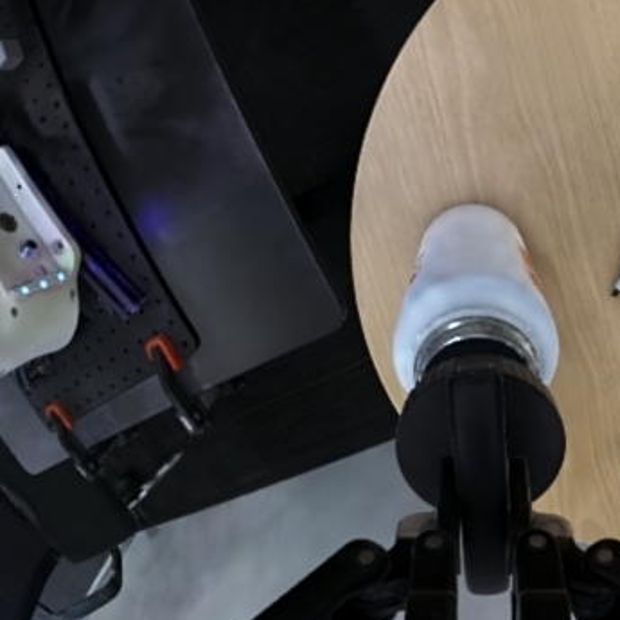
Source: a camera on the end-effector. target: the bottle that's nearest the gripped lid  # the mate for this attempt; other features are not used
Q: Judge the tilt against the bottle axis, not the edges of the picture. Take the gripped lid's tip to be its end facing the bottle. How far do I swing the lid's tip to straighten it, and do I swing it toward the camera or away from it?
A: 9°, toward the camera
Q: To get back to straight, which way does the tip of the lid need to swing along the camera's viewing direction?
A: Toward the camera
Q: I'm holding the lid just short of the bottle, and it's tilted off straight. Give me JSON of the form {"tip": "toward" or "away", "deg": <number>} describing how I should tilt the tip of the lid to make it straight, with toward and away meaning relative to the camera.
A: {"tip": "toward", "deg": 9}
